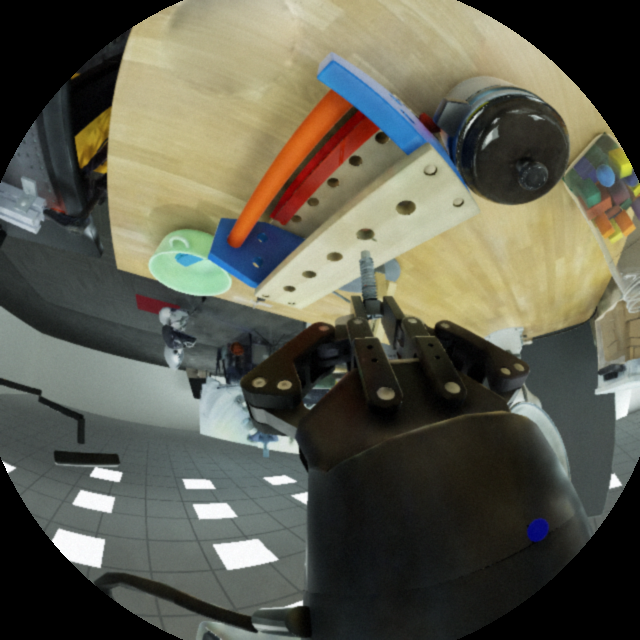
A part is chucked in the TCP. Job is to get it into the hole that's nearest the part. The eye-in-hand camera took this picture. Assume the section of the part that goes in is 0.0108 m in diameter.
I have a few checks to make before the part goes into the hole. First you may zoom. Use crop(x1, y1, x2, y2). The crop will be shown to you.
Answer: crop(300, 210, 410, 320)
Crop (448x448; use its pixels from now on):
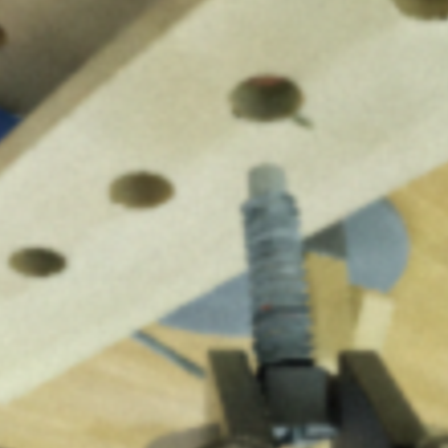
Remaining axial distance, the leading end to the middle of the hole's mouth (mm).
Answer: 14 mm
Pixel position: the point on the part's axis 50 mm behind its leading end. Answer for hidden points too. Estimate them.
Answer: (290, 430)
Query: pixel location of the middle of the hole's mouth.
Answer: (266, 100)
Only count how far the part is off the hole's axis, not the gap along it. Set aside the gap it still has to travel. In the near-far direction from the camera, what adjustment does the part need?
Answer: Move it nearer the camera.
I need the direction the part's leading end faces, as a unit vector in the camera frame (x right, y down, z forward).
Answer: [-0.03, -0.98, 0.20]
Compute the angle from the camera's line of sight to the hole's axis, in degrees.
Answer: 49.8 degrees
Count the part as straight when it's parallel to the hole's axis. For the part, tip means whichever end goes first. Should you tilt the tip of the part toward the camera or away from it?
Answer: away
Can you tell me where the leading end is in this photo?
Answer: (265, 171)
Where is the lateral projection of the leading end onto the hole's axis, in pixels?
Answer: (272, 157)
